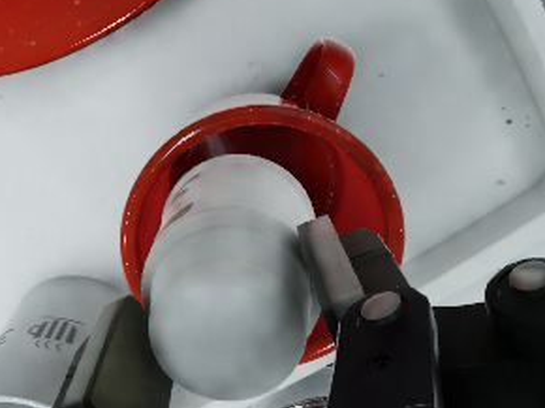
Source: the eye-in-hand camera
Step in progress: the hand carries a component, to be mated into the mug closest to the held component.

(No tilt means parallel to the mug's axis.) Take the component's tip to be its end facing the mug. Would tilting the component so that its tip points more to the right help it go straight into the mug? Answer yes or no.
no
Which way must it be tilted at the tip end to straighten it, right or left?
left
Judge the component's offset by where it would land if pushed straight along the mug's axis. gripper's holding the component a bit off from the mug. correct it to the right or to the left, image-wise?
to the right
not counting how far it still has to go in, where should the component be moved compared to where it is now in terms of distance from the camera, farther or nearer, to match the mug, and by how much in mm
farther, 10.7 mm
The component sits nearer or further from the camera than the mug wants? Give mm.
Nearer, 10.7 mm.
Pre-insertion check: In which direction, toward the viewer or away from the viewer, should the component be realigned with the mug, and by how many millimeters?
Away from the viewer, 10.7 mm
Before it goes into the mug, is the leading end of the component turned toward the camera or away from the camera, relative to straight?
away
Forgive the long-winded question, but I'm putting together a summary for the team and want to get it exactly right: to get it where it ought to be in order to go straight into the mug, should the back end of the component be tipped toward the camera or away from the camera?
Away
